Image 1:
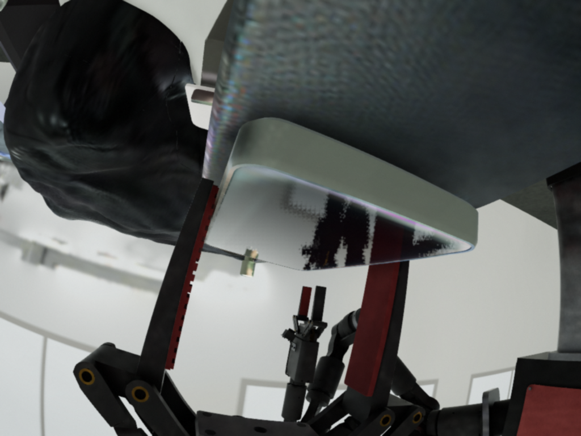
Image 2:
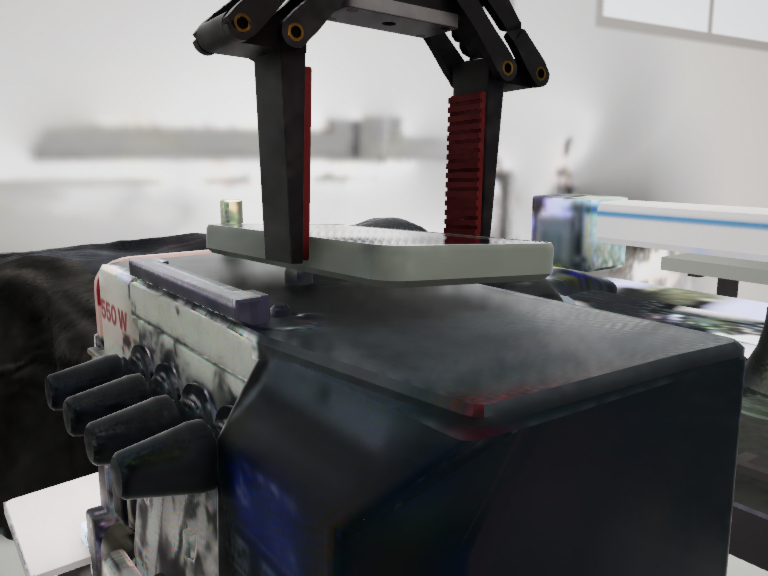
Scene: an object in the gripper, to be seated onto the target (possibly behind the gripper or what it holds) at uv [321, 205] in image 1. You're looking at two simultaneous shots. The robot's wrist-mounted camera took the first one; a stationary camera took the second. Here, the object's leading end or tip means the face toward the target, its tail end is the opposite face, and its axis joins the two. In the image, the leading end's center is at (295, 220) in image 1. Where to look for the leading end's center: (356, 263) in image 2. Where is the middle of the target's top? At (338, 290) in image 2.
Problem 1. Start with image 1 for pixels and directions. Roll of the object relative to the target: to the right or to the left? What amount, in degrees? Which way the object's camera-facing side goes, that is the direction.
right, 1°
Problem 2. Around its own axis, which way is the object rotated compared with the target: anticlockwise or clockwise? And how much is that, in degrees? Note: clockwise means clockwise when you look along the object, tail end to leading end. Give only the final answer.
clockwise, 1°
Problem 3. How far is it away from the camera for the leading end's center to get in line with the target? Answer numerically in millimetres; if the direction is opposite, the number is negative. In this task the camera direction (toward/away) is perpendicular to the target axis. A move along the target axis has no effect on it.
+0.3
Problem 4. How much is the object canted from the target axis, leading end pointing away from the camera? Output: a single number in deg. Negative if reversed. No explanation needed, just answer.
-1
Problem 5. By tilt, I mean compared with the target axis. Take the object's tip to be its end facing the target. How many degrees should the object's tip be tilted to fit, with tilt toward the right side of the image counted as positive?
-4°
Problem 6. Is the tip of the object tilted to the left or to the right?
The tip is tilted to the right.
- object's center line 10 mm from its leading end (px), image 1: (290, 240)
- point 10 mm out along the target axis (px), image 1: (319, 224)
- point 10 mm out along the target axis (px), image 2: (338, 267)
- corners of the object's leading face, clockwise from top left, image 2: (203, 251), (339, 248), (559, 279), (386, 289)
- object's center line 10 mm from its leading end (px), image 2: (357, 240)
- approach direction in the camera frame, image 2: [0.01, 0.98, 0.18]
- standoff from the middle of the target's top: 10.2 mm
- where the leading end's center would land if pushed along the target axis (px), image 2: (357, 286)
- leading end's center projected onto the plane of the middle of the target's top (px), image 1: (297, 201)
